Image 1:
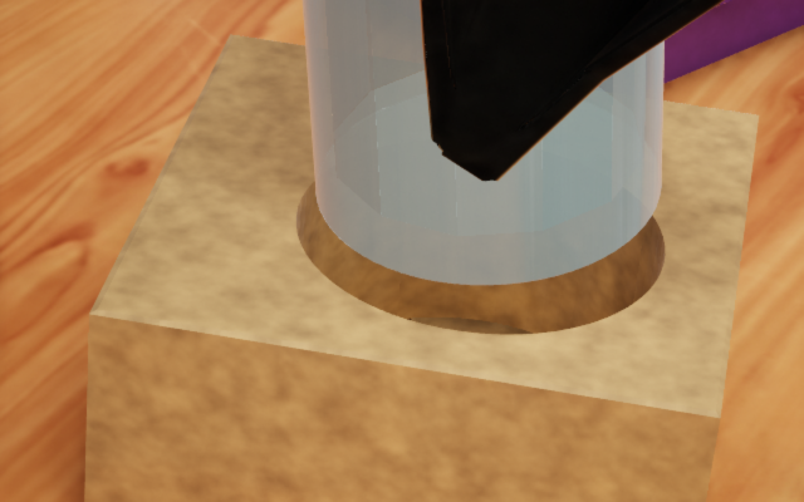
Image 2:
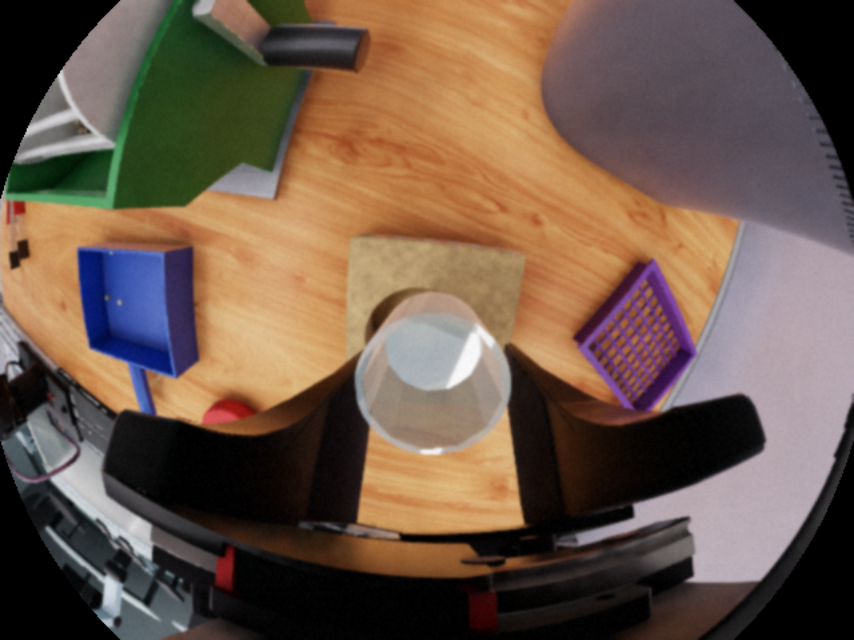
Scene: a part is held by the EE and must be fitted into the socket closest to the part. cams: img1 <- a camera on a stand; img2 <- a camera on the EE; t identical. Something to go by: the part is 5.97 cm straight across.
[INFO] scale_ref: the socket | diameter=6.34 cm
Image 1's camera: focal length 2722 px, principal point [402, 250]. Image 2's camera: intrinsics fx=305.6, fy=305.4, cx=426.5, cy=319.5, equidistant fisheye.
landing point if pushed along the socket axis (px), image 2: [432, 340]
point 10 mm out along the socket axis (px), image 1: [486, 180]
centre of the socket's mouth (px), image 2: [418, 339]
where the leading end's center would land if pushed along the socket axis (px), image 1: [485, 206]
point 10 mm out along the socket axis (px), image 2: [418, 346]
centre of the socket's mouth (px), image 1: [480, 231]
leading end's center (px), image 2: [433, 343]
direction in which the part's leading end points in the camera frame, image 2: [0.02, -0.20, 0.98]

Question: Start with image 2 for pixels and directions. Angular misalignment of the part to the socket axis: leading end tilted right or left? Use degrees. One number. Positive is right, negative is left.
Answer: +4

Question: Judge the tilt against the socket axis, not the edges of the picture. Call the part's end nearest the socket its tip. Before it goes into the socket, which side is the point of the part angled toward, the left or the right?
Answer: It's angled toward the right.

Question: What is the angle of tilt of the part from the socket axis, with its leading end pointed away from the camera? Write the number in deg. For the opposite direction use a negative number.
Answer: +7

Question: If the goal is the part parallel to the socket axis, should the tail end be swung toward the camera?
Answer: no
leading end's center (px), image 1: [488, 181]

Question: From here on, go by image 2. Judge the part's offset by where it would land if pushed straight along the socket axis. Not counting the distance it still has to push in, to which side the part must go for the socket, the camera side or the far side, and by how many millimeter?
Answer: To the camera side, 2 mm.

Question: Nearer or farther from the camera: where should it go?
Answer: nearer

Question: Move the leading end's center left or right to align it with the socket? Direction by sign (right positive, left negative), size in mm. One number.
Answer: -8

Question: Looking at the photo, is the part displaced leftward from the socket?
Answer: No

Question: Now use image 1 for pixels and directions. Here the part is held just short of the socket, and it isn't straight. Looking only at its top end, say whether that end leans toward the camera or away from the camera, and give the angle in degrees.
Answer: Toward the camera, 5°

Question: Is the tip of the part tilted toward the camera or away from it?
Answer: away
